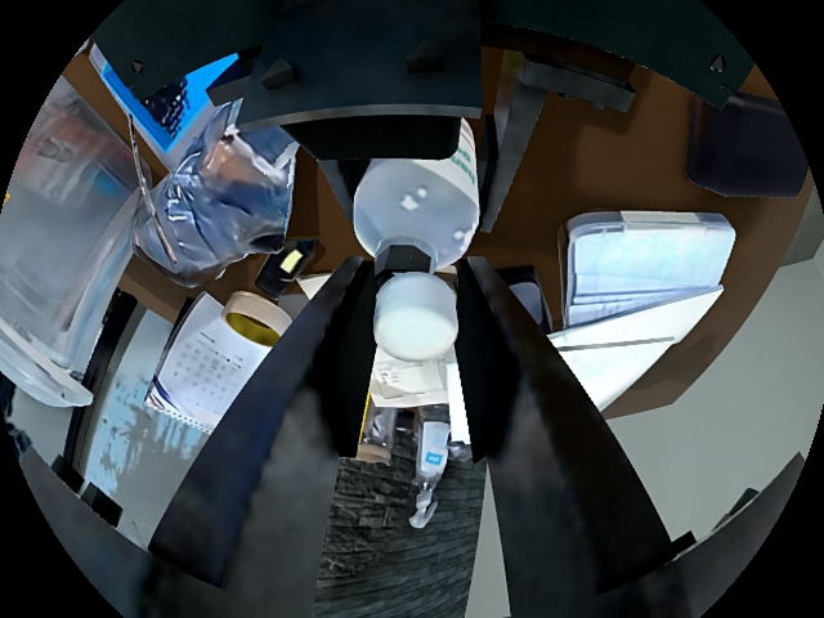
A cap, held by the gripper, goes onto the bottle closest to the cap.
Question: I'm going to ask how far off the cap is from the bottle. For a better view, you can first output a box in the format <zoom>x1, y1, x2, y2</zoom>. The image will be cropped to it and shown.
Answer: <zoom>320, 190, 490, 360</zoom>
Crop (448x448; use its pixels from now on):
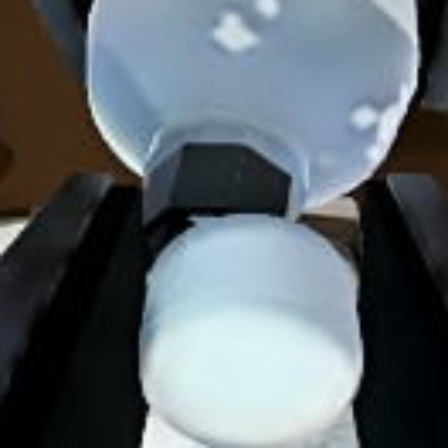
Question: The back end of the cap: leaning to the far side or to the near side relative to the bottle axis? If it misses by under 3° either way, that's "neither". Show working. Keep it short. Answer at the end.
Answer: If it were straight, the cap would be seen about 56° from end-on
It's seen about 40° from end-on
Its back end leans 56 - 40 = 16° to the near side, so its leading end points to the far side
So: Near side
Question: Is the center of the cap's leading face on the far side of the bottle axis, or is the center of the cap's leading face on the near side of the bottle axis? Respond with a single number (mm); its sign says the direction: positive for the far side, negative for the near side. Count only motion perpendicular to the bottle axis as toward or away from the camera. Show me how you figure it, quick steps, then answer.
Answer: Leading end at (250, 300), bottle at (210, 257)
Gap along the axis ≈ 4.0 mm
Pushed straight on, it lands at (254, 270)
Its miss has a component of 5.2 px to the far side
Scale that way ≈ 5.48 px/mm
Offset = 5.2 / 5.48 = 0.9 mm
So: 0.9
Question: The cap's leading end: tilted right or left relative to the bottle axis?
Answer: Left
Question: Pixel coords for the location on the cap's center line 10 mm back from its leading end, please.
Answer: (249, 366)
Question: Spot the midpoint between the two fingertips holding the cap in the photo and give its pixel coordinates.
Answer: (249, 288)
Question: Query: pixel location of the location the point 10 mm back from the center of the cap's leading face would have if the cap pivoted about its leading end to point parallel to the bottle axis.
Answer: (238, 383)
